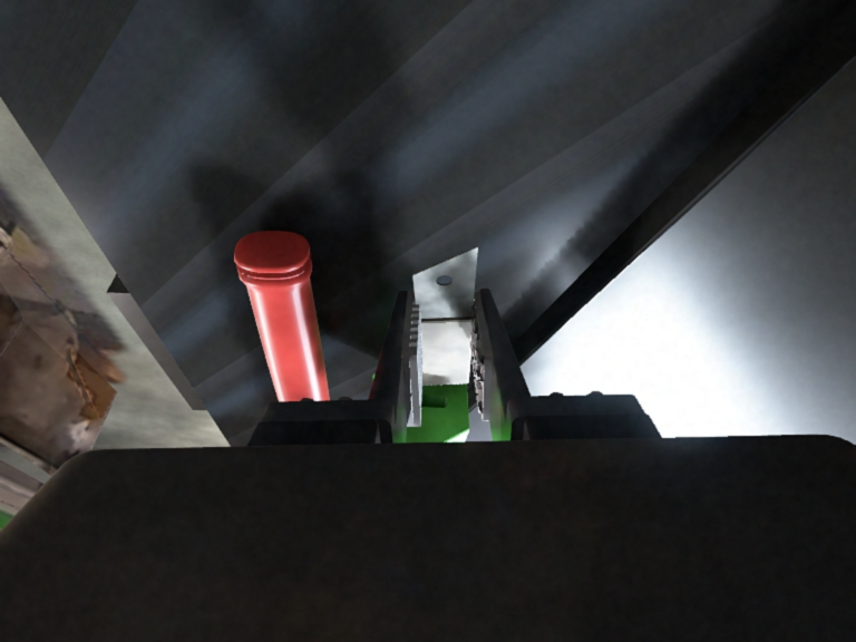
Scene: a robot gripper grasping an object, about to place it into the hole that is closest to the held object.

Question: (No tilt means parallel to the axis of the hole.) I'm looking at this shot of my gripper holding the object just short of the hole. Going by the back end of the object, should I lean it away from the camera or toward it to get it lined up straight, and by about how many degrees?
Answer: Away from the camera, 6°
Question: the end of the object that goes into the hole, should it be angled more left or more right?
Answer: left
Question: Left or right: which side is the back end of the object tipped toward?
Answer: Left
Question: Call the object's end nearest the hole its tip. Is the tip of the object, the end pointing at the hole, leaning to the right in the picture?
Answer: Yes
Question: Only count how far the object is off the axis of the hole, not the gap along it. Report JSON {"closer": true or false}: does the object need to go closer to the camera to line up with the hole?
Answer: {"closer": true}
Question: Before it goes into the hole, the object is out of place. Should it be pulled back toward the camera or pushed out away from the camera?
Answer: Pulled back
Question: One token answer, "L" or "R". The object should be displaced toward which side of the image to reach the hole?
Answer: L
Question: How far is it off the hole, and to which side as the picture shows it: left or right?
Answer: 8.2 mm to the right
